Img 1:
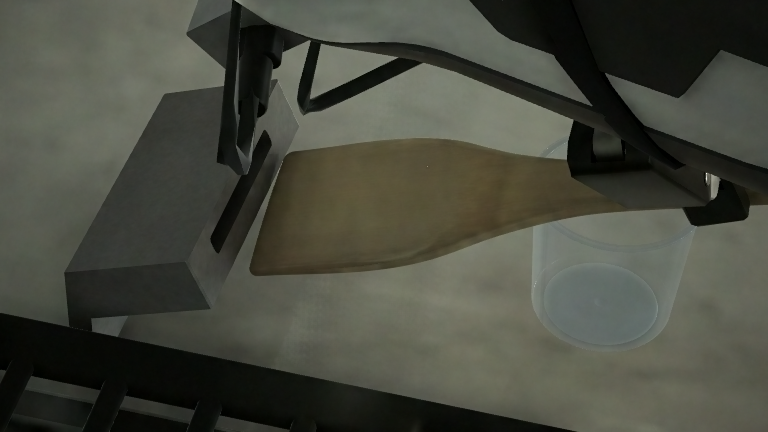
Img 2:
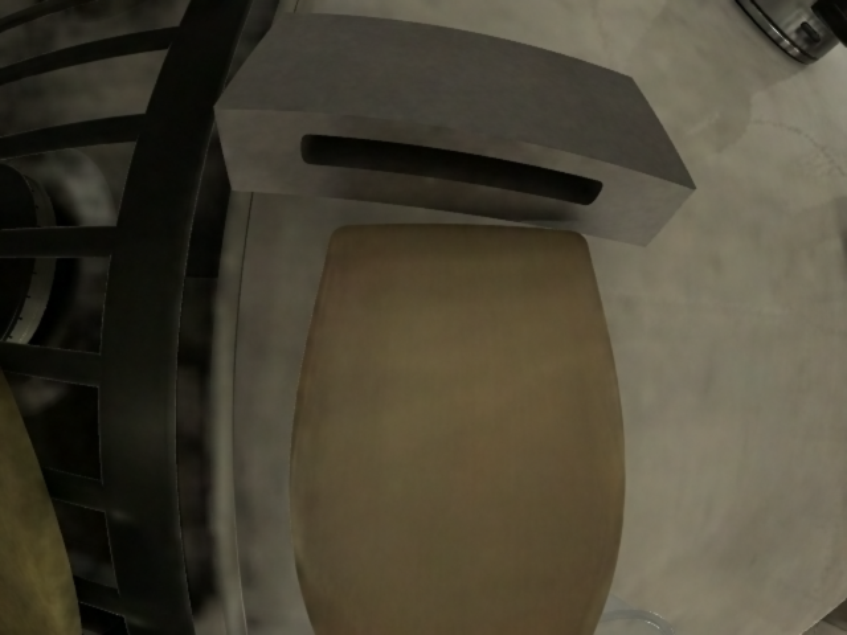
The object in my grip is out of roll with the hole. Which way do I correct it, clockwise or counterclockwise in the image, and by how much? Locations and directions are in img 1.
Clockwise, by 11°.
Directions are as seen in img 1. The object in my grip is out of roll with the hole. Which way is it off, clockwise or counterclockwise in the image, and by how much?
Counterclockwise, by 11°.
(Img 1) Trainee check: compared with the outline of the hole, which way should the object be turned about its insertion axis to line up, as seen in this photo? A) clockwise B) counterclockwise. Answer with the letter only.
A
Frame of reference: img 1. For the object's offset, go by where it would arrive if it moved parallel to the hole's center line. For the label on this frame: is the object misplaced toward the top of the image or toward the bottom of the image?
Bottom
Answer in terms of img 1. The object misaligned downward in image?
Yes
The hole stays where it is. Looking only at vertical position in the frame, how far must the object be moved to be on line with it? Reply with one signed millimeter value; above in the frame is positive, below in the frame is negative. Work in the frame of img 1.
+9.8 mm
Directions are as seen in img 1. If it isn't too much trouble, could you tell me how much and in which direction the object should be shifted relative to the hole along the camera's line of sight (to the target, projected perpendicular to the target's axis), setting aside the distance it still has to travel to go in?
12.5 mm toward the camera
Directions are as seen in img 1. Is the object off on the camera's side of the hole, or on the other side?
the other side
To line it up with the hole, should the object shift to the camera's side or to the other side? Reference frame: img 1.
the camera's side
